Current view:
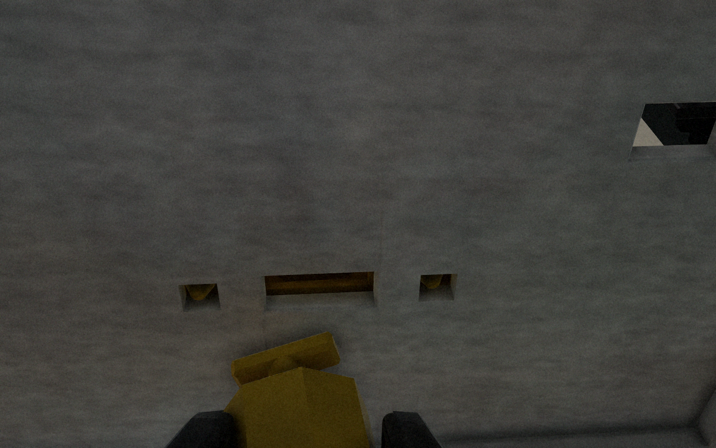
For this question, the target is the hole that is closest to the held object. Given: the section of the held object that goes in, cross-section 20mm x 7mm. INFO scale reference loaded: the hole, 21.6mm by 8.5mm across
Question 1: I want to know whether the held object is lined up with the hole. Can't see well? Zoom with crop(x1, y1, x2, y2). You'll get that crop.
crop(70, 98, 420, 448)
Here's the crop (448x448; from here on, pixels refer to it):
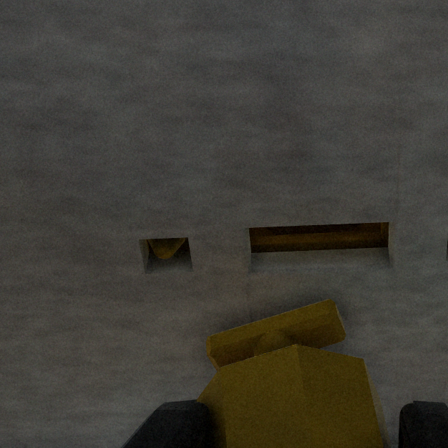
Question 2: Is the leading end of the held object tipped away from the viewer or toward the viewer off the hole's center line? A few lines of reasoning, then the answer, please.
If it were straight, the held object would be seen about 49° from end-on
It's seen about 52° from end-on
Its back end leans 52 - 49 = 3° away from the viewer, so its leading end points toward the viewer
So: Toward
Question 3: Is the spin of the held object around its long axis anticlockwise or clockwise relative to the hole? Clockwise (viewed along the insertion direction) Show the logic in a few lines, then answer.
Across its leading end, its midline runs from (211, 346) to (338, 307)
Matched to the hole, that would run from (207, 336) to (340, 317)
So it's rolled about 14° anticlockwise
So: Anticlockwise
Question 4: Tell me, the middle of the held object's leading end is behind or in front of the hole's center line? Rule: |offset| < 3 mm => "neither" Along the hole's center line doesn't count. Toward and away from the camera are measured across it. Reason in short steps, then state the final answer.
Leading end at (274, 326), hole at (319, 249)
Gap along the axis ≈ 7.3 mm
Pushed straight in, it lands at (275, 290)
Its miss has a component of 40.2 px away from the viewer
Scale that way ≈ 4.57 px/mm
Offset = 40.2 / 4.57 = 8.8 mm
So: Behind
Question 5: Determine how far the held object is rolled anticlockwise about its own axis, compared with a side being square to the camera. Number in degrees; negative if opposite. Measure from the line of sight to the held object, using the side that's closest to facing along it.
12
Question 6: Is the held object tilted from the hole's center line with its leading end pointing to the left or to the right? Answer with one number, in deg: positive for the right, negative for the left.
-7
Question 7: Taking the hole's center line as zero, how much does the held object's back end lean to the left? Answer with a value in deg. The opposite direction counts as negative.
-7
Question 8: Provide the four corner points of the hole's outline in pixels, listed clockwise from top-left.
(246, 230), (391, 225), (390, 266), (250, 273)
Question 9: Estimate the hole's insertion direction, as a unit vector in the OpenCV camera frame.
[-0.07, -0.63, 0.78]
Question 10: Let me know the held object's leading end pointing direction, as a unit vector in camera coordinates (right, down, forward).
[-0.19, -0.65, 0.73]
